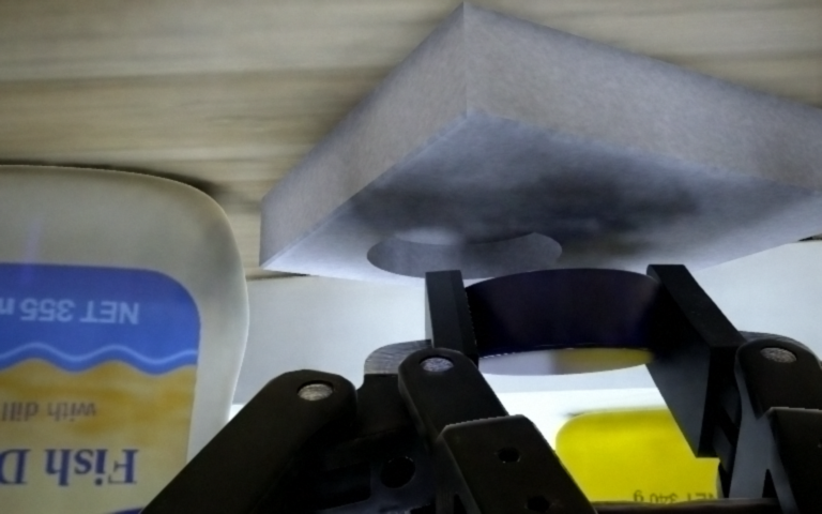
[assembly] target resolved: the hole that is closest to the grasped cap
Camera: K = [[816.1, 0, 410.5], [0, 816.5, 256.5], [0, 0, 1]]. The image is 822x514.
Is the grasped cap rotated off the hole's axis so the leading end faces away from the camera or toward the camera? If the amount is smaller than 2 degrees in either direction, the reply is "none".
none
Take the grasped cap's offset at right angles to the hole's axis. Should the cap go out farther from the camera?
Yes
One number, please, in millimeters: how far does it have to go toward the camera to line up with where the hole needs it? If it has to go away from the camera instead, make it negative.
-4.2 mm
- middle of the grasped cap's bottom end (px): (554, 292)
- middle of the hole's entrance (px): (463, 256)
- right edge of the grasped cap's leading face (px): (657, 287)
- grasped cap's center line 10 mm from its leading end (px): (558, 342)
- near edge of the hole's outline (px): (456, 226)
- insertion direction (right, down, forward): [-0.01, -0.96, 0.27]
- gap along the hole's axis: 9.7 mm
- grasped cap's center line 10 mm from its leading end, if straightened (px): (557, 342)
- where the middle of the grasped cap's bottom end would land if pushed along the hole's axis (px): (552, 246)
